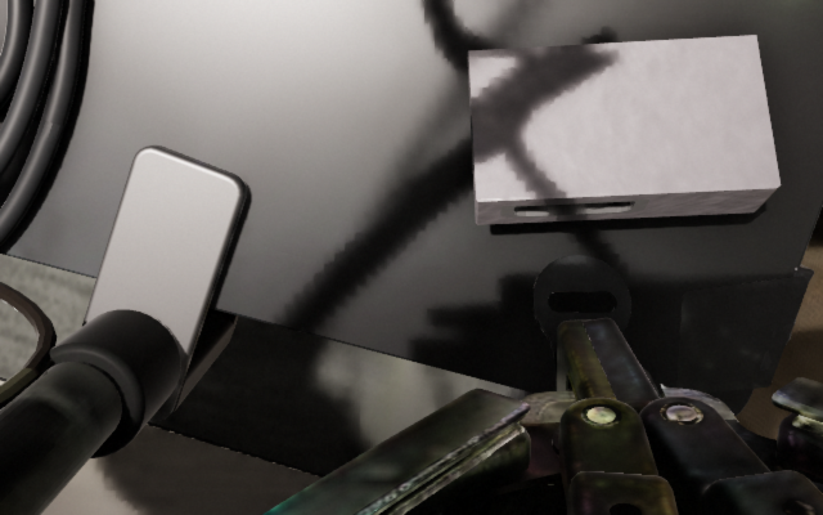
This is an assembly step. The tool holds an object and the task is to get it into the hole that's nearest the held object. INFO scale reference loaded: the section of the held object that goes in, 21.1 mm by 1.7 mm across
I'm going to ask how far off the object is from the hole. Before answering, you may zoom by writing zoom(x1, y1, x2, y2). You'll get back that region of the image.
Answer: zoom(450, 100, 690, 340)
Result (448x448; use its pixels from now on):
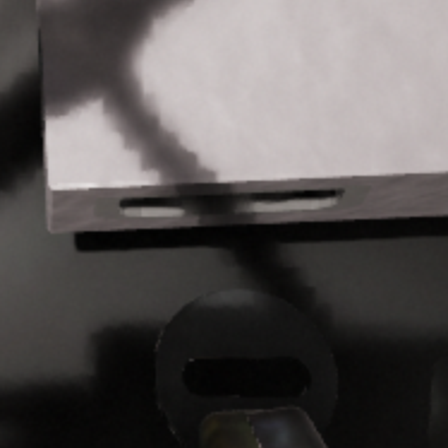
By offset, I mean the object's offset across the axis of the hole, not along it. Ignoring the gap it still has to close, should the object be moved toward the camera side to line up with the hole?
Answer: No
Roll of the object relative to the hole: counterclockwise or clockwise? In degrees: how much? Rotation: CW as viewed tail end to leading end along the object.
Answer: 8 deg clockwise
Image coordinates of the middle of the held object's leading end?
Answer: (237, 288)
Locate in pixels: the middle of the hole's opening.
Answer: (229, 203)
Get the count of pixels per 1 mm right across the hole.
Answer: 8.6
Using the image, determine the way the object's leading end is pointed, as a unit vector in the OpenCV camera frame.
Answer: [-0.01, -0.95, 0.30]
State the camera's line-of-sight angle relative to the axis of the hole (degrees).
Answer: 70
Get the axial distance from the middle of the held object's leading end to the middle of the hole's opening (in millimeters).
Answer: 11.2
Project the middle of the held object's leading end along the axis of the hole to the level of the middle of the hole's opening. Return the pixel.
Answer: (229, 197)
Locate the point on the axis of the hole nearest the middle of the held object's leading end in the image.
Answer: (236, 294)
